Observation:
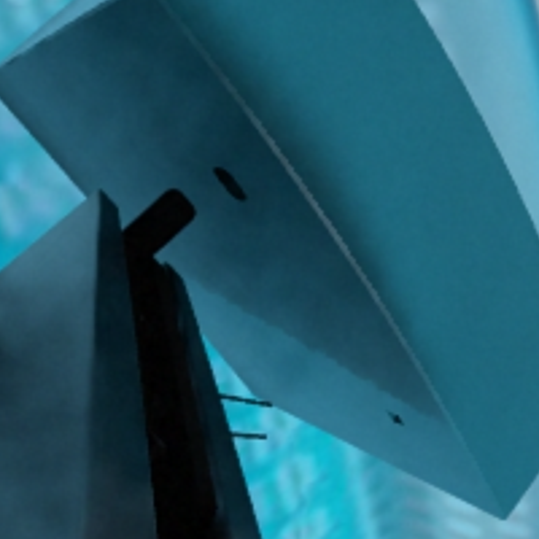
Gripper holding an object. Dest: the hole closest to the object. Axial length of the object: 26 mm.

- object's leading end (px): (187, 198)
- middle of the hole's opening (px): (230, 184)
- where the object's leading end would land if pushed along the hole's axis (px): (214, 170)

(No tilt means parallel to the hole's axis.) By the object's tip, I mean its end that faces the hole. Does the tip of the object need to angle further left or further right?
Further left

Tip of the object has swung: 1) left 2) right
2

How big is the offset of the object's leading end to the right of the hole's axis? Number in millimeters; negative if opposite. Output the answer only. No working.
-2.8

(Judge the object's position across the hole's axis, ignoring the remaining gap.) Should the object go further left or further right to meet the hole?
right

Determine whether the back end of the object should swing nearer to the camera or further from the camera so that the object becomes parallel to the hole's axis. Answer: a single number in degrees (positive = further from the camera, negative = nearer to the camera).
-15

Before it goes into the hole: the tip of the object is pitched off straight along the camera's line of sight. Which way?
Toward the lens
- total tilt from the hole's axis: 15°
